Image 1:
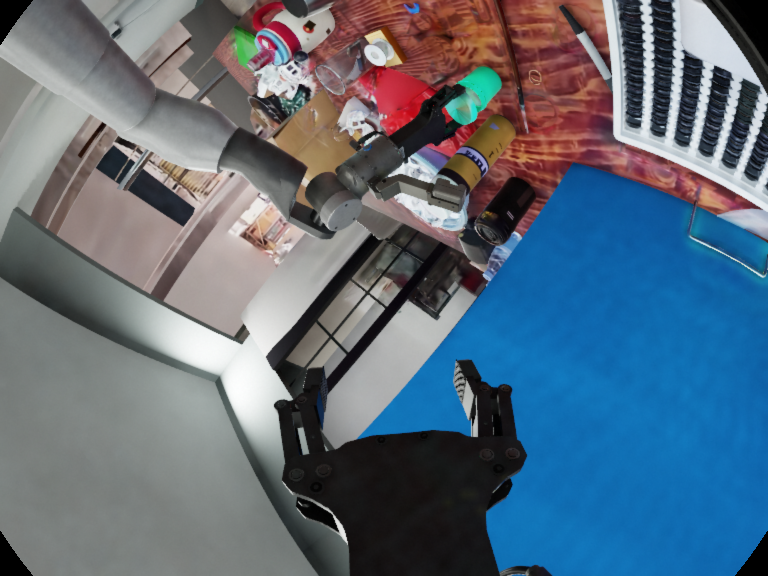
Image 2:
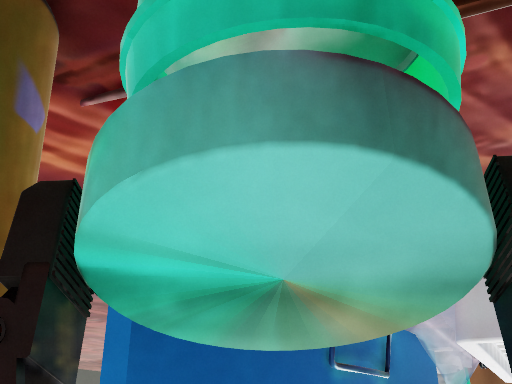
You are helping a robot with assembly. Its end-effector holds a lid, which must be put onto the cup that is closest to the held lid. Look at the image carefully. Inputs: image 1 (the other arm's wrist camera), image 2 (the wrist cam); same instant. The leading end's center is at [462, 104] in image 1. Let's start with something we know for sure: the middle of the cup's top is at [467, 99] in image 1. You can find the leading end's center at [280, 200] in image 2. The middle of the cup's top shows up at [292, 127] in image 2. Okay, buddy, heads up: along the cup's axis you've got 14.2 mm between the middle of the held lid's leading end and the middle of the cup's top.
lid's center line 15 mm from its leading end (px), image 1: [456, 108]
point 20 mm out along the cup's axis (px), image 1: [460, 105]
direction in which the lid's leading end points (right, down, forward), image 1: [0.79, -0.61, 0.00]
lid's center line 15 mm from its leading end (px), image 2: [283, 277]
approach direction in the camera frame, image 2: [-0.01, -0.92, 0.40]
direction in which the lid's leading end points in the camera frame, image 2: [0.00, -0.80, 0.59]
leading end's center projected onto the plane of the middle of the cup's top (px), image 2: [278, 129]
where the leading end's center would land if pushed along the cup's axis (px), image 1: [467, 100]

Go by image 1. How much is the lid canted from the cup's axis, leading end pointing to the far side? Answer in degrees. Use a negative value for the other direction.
-6

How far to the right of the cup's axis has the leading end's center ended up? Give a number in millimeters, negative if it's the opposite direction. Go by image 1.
1.6

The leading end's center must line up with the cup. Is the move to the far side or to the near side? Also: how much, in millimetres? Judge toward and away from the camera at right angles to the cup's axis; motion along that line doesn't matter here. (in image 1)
near side, 2.1 mm

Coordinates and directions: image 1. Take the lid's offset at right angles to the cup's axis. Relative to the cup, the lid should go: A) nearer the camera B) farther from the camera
A

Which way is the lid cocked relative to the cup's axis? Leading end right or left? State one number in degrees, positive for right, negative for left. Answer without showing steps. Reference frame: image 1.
12

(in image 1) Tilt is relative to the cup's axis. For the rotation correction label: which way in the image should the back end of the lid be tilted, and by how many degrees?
Right, 12°

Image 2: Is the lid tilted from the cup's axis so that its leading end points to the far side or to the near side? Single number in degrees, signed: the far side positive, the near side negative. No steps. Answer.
13

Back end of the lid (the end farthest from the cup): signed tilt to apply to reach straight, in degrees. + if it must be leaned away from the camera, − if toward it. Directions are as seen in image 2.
13°

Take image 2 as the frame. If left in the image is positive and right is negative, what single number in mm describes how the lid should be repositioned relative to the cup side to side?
-2.6 mm

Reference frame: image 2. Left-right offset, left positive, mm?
2.6 mm
